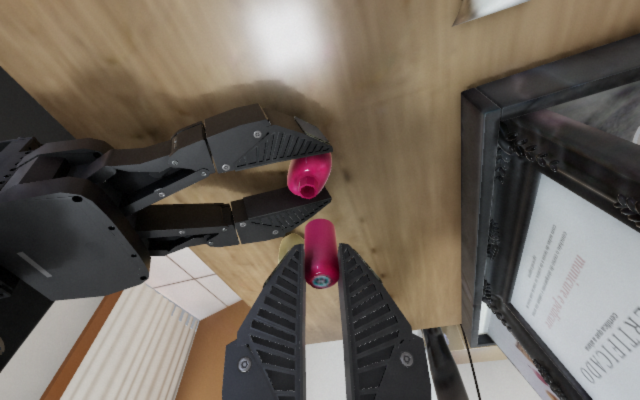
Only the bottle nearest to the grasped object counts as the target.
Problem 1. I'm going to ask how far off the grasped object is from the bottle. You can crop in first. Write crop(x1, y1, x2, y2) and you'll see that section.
crop(250, 170, 410, 330)
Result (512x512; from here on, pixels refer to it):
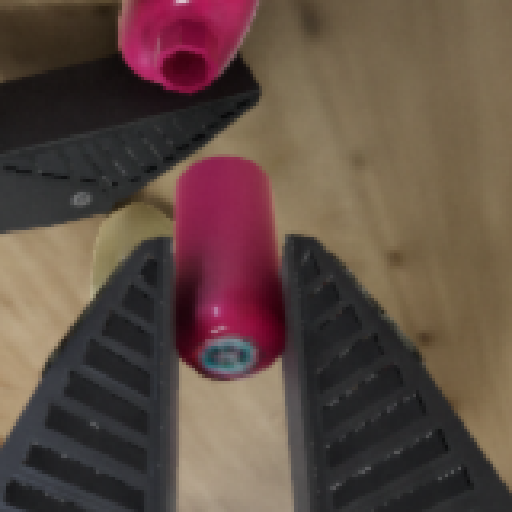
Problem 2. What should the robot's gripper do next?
Tilt the grasped object's tail end 6° further from the camera, pivoting on its leading end. Shift the grasped object 7.8 mm to the left and 1.2 mm nearer to the camera. Then push it straight on.
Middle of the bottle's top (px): (185, 69)
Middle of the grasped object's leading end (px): (223, 191)
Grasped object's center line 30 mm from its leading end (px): (229, 321)
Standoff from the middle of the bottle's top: 33.0 mm
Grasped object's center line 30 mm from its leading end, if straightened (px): (225, 334)
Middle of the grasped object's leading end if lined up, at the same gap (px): (181, 186)
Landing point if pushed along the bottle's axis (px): (222, 74)
